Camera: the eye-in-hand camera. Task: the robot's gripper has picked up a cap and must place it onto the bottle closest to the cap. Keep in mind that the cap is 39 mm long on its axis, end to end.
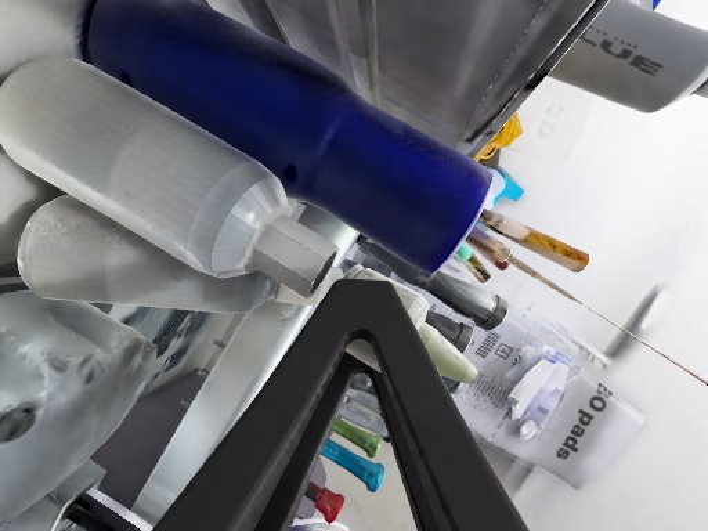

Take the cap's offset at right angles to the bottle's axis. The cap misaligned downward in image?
Yes

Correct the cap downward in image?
No

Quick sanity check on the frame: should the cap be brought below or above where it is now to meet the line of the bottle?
Above

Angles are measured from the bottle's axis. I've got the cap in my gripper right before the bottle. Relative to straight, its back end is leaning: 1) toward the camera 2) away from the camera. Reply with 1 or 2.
1

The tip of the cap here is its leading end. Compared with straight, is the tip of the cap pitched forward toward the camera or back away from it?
The tip is pitched back away from the camera.

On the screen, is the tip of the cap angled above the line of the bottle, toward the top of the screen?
No
